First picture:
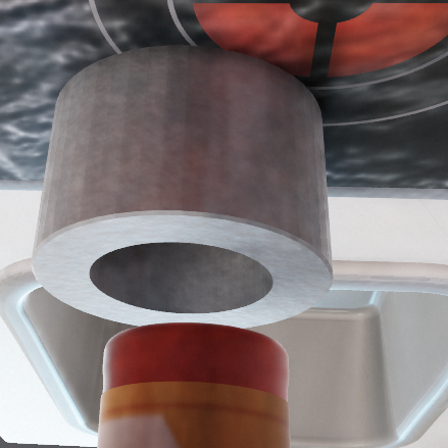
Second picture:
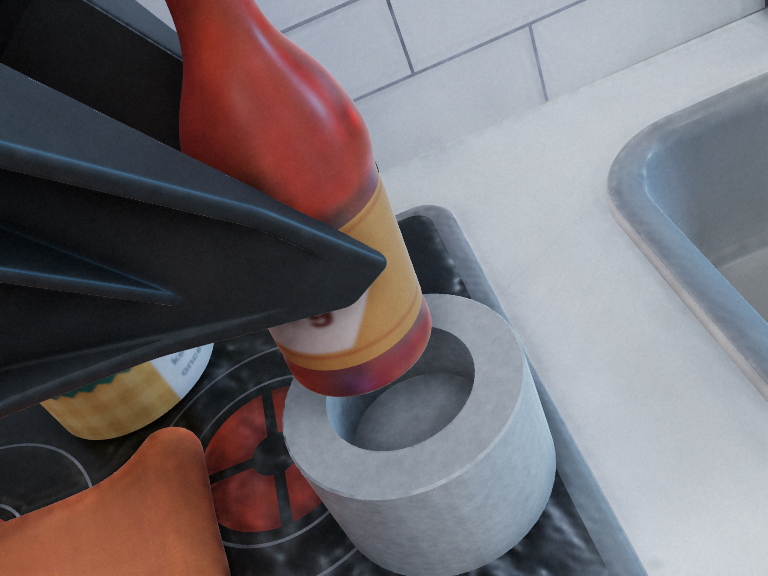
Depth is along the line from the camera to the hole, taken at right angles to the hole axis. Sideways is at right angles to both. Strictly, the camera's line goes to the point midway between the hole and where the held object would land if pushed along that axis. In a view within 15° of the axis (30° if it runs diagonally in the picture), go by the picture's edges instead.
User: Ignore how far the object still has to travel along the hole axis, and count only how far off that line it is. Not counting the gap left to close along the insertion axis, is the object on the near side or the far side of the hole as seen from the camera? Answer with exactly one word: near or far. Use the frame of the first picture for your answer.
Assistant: near
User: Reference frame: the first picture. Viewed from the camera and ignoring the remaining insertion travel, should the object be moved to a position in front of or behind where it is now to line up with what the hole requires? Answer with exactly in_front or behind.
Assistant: behind
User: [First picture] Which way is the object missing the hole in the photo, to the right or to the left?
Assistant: It's missing it to the right.
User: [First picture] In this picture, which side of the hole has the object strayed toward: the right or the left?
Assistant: It has strayed toward the right.
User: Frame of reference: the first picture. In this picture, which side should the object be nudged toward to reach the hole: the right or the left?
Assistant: It should be nudged toward the left.
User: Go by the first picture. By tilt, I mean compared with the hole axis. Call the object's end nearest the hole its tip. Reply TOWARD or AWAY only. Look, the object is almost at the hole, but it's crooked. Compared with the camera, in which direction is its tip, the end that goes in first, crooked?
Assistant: TOWARD
